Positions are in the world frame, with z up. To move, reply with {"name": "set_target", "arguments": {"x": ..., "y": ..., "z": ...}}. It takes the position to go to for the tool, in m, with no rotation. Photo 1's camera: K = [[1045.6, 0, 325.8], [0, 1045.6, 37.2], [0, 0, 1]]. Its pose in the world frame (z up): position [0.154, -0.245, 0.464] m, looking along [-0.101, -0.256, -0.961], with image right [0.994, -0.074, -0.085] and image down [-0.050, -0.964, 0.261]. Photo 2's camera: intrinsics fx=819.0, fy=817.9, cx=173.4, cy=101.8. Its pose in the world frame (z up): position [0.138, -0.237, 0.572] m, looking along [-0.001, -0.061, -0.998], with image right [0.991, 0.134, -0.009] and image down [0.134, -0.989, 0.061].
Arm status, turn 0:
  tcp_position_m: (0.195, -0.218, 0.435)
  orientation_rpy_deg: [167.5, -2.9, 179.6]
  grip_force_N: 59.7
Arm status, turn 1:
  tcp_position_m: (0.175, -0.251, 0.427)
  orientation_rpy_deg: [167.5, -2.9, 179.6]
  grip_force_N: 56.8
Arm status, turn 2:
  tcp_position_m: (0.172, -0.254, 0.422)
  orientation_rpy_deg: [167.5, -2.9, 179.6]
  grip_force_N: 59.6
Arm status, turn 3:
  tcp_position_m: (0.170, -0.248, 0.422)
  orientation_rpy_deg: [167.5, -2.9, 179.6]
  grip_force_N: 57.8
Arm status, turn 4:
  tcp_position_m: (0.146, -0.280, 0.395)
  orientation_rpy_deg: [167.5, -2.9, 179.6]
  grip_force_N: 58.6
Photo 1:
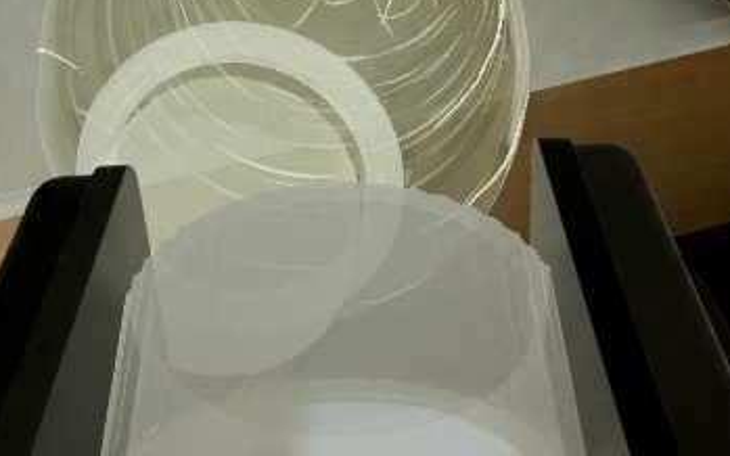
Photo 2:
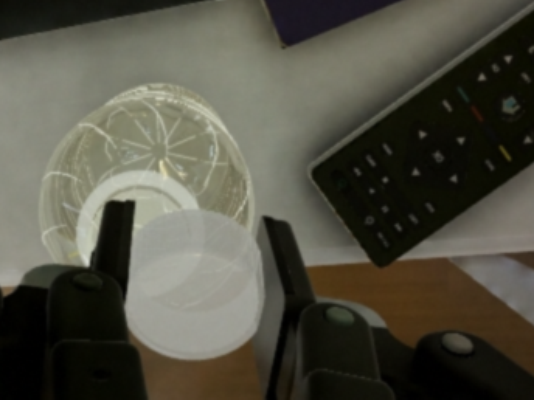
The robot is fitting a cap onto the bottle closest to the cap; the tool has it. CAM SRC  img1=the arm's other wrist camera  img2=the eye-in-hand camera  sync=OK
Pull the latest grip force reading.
58.6 N
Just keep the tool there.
{"name": "set_target", "arguments": {"x": 0.146, "y": -0.280, "z": 0.395}}
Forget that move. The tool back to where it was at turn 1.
{"name": "set_target", "arguments": {"x": 0.175, "y": -0.251, "z": 0.427}}
